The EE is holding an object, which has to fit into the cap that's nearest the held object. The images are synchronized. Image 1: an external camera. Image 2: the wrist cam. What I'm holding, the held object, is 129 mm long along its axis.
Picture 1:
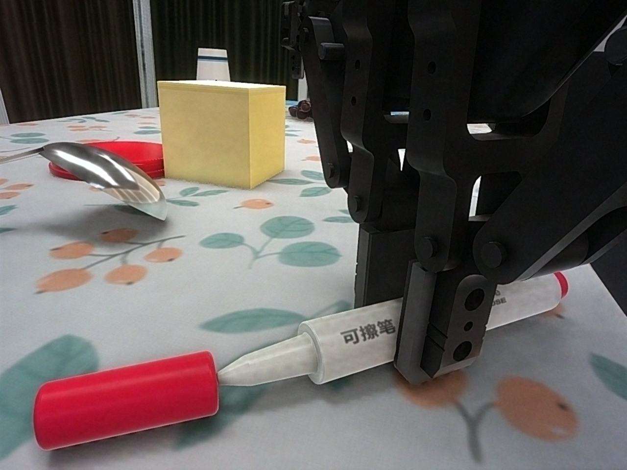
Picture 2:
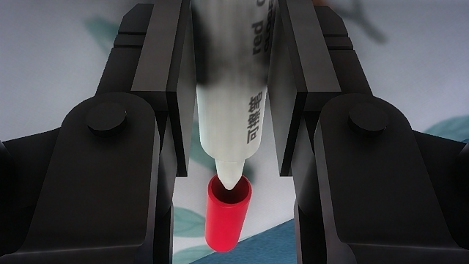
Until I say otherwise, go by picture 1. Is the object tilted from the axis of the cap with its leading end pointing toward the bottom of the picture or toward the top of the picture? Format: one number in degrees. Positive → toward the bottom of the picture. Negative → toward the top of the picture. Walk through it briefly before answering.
Leading end at (217, 379)
50 mm back along its center line: (380, 332)
If it were straight, that would be at (387, 344)
The difference has a component of 12.6 px toward the top of the picture
At about 3.44 px/mm, that's 12.6 / 3.44 = 3.7 mm
Its rear end leans asin(3.7 / 50) = 4° that way, so its leading end points toward the bottom of the picture
So: 4
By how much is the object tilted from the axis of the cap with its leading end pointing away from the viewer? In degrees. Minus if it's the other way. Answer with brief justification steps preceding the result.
Leading end at (217, 379)
50 mm back along its center line: (380, 332)
If it were straight, that would be at (387, 344)
The difference has a component of 3.3 px away from the viewer
At about 1.54 px/mm, that's 3.3 / 1.54 = 2.1 mm
Its rear end leans asin(2.1 / 50) = 2° that way, so its leading end points toward the viewer
So: -2
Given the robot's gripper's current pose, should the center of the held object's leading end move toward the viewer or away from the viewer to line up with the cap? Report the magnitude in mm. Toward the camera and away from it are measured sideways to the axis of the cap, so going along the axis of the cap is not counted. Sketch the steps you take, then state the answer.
Picture 1: leading end at (217, 379), cap at (214, 381)
Picture 2: leading end at (229, 186), cap at (230, 187)
Let g be the gap along the axis, d the offset away from picture 1's camera, and s the offset downward in picture 1
s ≈ -0.3 mm
In picture 1 it looks 0.7 mm out along the axis: 1.0 g - 0.08 d = 0.7
In picture 2 it looks -0.4 mm across the axis (right is positive): -0.84 d + 0.54 s = -0.4
Solving: g = 0.7 mm, d = 0.3 mm
So: Toward, 0.3 mm
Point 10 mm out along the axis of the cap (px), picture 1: (253, 373)
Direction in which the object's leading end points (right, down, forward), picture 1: [-0.90, 0.14, -0.40]
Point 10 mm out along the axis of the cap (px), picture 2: (233, 170)
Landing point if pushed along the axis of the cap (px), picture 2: (229, 187)
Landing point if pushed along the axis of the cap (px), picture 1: (214, 379)
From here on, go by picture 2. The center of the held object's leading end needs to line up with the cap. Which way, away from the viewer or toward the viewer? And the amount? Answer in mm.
Away, 0.2 mm
